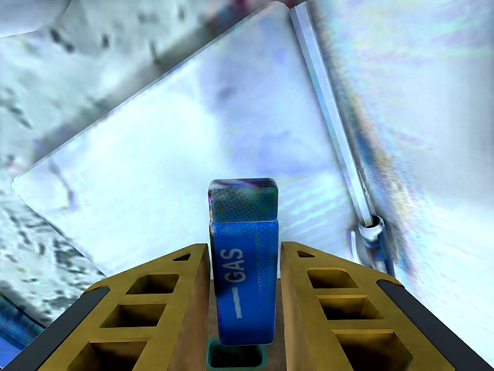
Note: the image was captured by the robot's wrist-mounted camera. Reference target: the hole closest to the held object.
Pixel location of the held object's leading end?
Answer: x=246, y=336

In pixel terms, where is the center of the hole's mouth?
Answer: x=235, y=352

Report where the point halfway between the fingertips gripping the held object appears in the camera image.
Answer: x=244, y=250

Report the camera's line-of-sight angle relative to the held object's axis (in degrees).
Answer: 36°

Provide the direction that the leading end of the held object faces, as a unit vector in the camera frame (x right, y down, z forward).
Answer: [0.02, 0.91, 0.41]

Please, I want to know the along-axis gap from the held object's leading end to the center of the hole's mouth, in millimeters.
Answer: 12 mm

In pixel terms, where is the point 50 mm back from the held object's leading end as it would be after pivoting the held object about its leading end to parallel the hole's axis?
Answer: x=246, y=240

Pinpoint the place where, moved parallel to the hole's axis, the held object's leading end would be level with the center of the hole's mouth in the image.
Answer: x=246, y=352

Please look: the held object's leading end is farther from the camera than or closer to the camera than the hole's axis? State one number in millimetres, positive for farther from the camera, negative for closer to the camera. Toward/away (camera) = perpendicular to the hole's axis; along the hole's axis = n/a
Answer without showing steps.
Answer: 0

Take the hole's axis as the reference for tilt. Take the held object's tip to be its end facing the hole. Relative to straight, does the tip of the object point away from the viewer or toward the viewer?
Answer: toward

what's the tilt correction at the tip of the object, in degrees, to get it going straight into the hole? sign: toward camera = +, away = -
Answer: -6°

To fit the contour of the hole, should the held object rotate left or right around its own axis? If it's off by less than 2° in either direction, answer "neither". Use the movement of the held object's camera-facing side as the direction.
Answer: neither

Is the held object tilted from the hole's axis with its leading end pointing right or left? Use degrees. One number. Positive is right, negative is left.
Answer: 1
